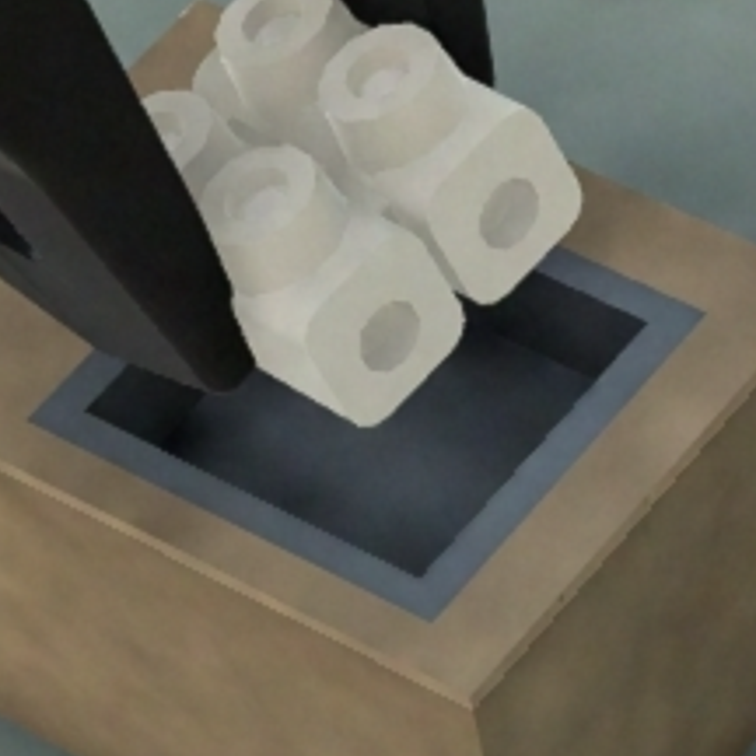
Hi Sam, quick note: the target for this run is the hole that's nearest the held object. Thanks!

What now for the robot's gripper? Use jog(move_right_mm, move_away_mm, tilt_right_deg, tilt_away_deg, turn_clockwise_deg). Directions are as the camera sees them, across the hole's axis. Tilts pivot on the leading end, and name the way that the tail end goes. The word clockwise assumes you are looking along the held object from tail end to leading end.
jog(-1.1, -1.2, 15, -4, -10)
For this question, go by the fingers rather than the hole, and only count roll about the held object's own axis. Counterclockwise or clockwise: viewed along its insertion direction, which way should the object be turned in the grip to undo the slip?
It should be turned counterclockwise in the grip.
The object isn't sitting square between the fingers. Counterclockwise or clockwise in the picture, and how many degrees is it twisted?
Clockwise, 5°
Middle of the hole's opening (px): (364, 367)
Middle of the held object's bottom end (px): (359, 257)
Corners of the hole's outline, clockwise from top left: (313, 168), (648, 322), (419, 578), (83, 411)
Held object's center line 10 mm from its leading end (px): (294, 153)
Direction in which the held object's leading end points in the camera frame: [0.42, 0.63, 0.66]
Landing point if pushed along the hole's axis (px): (379, 350)
